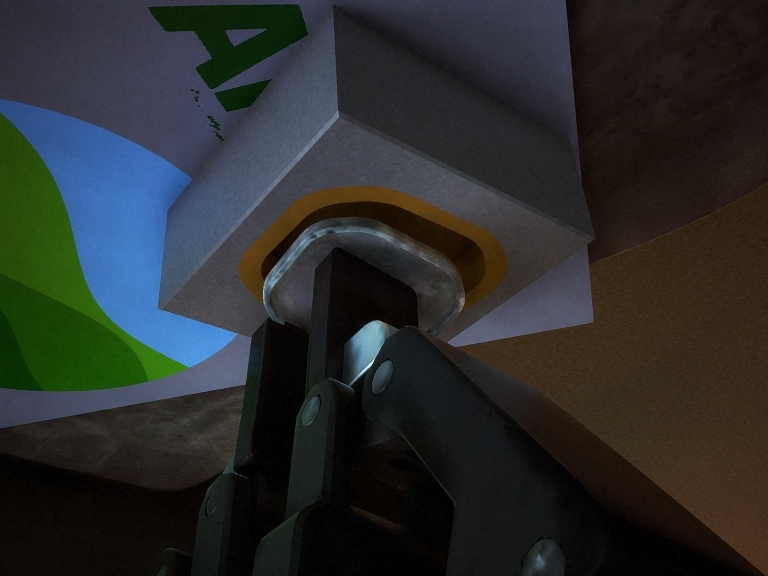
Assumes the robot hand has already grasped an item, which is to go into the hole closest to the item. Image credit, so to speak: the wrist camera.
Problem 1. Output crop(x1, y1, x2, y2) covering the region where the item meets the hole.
crop(150, 130, 550, 530)
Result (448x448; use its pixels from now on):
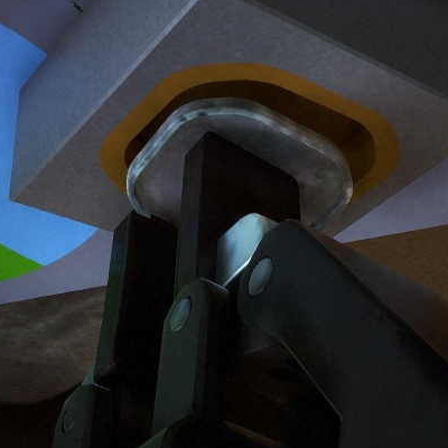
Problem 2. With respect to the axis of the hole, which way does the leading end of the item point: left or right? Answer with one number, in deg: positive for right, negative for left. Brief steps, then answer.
Leading end at [240, 178]
10 mm back along its center line: [243, 216]
If it were straight, that would be at [243, 223]
The difference has a component of 1.3 px right
At about 5.52 px/mm, that's 1.3 / 5.52 = 0.2 mm
Its rear end leans asin(0.2 / 10) = 1° that way, so its leading end points left
Final answer: -1
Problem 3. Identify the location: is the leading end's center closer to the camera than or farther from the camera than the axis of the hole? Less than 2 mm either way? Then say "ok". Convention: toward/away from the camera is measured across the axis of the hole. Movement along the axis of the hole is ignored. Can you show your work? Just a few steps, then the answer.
Leading end at [240, 178], hole at [252, 159]
Gap along the axis ≈ 4.5 mm
Pushed straight in, it lands at [238, 159]
Its miss has a component of 0.3 px closer to the camera
Scale that way ≈ 3.08 px/mm
Offset = 0.3 / 3.08 = 0.1 mm
Final answer: ok
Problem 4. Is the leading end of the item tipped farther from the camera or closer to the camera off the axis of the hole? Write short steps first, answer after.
If it were straight, the item would be seen about 55° from end-on
It's seen about 43° from end-on
Its rear end leans 55 - 43 = 12° closer to the camera, so its leading end points farther from the camera
Final answer: farther
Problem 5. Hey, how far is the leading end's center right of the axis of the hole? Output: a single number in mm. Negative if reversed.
-2.5
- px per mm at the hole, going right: 5.2
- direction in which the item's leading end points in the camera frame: [-0.08, -0.68, 0.73]
